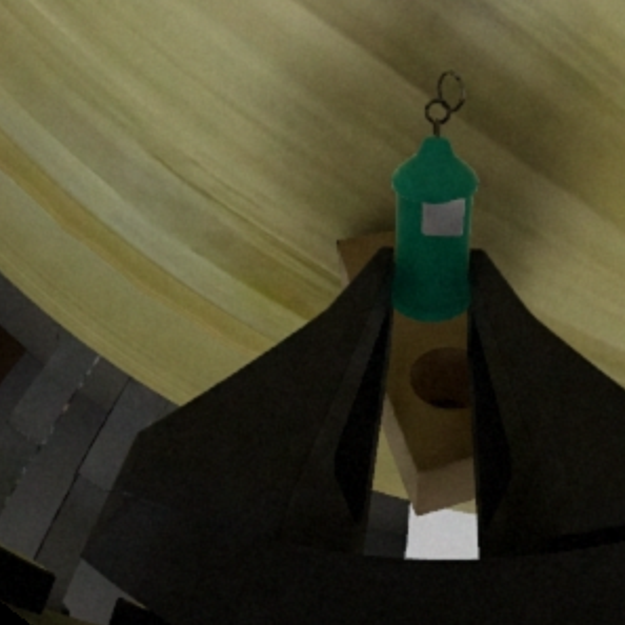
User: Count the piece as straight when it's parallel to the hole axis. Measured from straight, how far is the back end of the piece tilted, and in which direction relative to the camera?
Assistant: 8°, away from the camera

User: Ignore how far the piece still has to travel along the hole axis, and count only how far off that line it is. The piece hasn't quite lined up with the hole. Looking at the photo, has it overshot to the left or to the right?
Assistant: It has overshot to the left.

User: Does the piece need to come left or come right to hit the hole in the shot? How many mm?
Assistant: Right, 6.6 mm

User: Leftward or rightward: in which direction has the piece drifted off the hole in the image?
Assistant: Leftward
